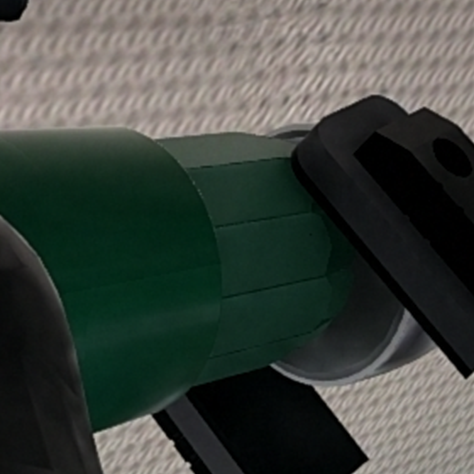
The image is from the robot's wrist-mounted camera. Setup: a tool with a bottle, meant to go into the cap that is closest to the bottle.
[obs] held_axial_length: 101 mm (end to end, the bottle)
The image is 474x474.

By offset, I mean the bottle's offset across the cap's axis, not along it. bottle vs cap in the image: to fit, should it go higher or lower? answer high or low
low
